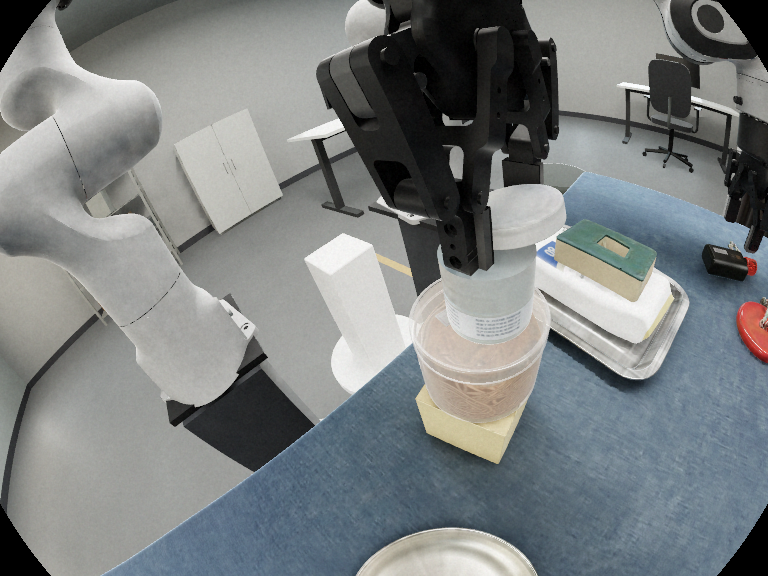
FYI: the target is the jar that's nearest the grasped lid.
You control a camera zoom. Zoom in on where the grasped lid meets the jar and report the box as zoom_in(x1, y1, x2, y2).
zoom_in(390, 130, 630, 370)
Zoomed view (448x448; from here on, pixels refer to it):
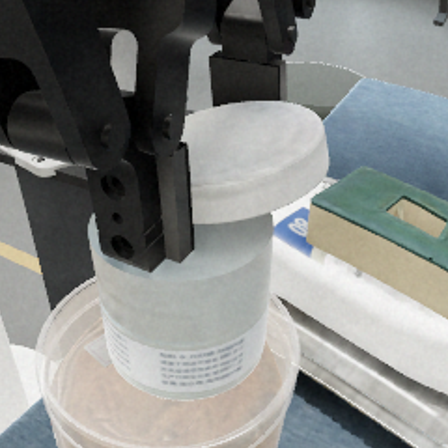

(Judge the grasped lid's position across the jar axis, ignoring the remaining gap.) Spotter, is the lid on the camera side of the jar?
No

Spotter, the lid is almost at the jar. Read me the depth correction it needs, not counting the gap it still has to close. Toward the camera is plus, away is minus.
+11.1 mm

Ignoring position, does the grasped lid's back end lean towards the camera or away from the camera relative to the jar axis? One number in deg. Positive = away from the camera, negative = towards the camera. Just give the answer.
5

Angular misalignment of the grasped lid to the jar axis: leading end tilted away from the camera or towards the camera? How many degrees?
towards, 5°

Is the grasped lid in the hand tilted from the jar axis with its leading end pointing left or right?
right

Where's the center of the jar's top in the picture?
(180, 219)

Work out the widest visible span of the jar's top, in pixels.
186 px

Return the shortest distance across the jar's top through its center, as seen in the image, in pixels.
107 px

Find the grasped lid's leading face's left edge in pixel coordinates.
(139, 192)

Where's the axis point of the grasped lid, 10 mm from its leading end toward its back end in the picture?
(224, 137)

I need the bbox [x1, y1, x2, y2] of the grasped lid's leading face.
[138, 133, 329, 225]

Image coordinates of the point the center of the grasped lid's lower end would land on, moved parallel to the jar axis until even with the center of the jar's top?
(232, 195)

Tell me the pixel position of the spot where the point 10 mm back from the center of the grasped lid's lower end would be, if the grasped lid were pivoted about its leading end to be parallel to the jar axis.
(231, 138)

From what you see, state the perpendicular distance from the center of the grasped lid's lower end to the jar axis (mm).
18.0 mm
